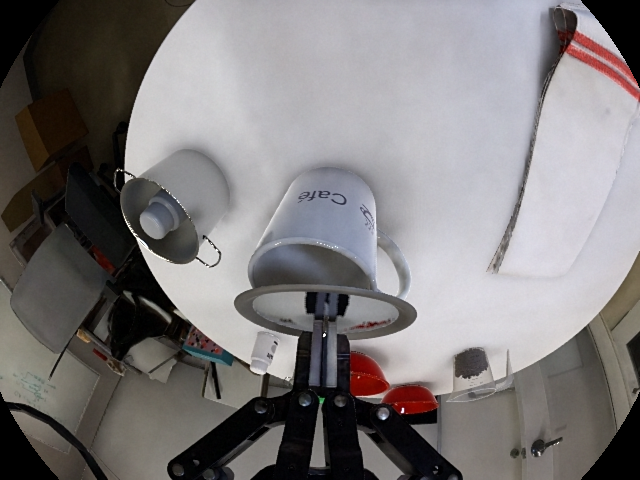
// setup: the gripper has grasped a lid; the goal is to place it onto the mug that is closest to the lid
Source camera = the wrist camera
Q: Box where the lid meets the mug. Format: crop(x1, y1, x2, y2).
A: crop(190, 200, 470, 480)
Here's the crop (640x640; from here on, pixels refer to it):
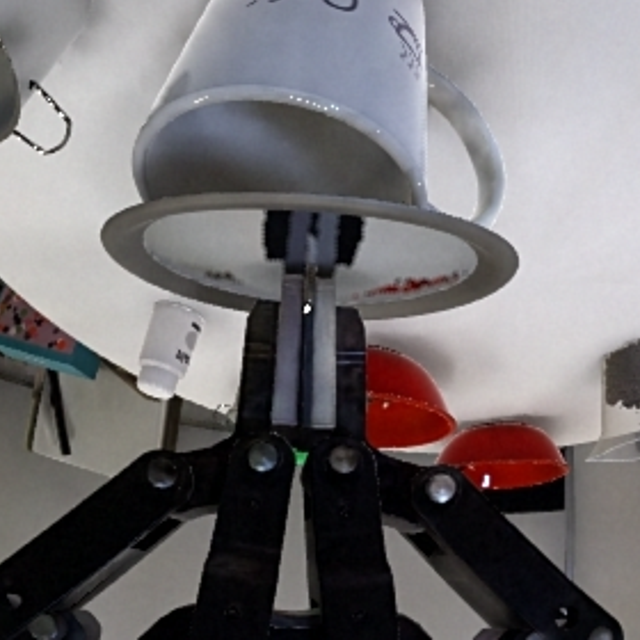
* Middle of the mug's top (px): [272, 207]
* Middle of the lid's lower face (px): [308, 266]
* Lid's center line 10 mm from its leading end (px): [305, 305]
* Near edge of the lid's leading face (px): [340, 199]
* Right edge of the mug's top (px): [419, 236]
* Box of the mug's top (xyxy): [130, 92, 423, 284]
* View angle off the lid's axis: 74°
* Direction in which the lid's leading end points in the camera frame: [0.08, -0.82, 0.56]
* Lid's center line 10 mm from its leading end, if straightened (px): [302, 301]
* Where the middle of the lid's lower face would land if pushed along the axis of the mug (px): [319, 204]
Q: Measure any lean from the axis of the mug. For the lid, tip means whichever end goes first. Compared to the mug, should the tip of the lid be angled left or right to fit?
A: Right.
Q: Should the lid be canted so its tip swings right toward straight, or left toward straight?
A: Right
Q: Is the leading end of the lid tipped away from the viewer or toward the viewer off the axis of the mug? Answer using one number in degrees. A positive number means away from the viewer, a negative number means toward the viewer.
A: -15
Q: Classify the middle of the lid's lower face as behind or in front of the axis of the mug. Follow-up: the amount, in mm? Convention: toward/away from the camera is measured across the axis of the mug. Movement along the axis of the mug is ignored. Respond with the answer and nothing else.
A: 5.4 mm in front
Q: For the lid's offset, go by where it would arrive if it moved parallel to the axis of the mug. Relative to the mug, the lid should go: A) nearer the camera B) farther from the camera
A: B
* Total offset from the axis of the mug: 13.3 mm
